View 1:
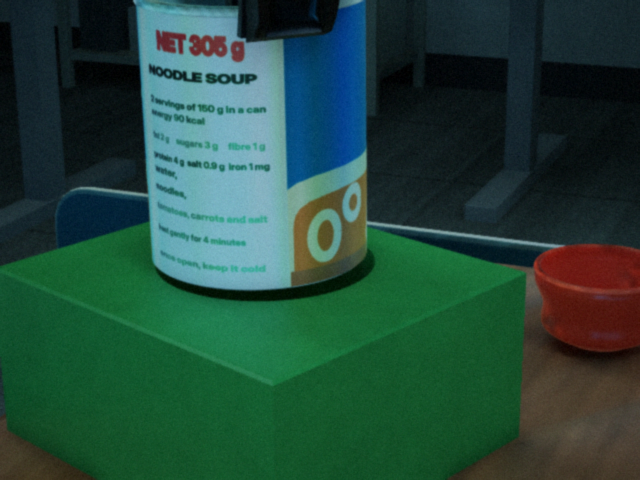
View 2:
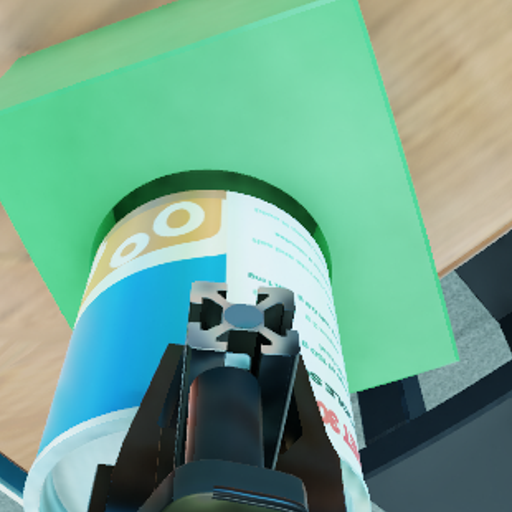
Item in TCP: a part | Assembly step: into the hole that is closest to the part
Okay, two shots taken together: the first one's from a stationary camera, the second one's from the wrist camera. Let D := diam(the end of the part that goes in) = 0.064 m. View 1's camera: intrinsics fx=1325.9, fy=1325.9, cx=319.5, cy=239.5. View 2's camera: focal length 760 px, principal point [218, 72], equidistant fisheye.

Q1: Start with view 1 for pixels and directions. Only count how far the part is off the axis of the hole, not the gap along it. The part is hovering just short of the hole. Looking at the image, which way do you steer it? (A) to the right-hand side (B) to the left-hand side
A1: A
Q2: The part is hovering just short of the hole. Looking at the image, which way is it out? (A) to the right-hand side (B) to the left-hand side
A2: B
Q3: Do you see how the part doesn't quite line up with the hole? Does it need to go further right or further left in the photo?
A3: It needs to go further right.
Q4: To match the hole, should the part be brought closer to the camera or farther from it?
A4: Closer
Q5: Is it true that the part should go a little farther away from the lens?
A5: No
